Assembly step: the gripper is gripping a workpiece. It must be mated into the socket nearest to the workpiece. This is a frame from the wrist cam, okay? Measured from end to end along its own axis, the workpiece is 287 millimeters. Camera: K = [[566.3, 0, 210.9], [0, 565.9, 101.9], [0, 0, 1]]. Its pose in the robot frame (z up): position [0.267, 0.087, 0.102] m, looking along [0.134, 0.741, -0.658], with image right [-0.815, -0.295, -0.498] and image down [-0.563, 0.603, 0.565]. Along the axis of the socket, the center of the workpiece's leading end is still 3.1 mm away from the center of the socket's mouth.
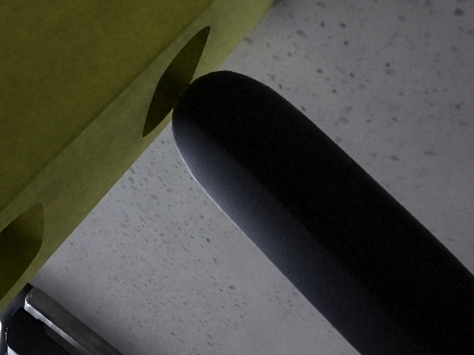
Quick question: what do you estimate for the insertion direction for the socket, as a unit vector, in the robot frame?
[1.00, 0.00, 0.00]
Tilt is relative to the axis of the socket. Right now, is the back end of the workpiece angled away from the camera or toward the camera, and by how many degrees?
Toward the camera, 12 degrees
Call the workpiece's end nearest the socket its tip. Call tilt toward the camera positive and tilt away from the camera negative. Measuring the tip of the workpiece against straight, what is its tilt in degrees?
-12°
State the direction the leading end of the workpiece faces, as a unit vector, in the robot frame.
[0.97, 0.05, -0.25]
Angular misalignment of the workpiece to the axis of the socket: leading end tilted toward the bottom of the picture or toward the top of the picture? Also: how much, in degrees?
Up, 9°
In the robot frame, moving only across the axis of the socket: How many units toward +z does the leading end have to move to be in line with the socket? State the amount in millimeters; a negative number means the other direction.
0.6
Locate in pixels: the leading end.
(187, 90)
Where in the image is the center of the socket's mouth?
(175, 83)
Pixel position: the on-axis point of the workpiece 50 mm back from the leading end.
(353, 254)
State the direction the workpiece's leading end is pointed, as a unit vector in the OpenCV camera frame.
[-0.68, -0.66, 0.33]
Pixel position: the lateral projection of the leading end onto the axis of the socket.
(186, 91)
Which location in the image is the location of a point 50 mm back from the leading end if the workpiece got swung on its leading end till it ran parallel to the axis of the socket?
(374, 220)
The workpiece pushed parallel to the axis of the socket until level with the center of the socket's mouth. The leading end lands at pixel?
(176, 83)
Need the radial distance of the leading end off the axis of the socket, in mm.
0.7 mm
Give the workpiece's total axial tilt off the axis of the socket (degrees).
15°
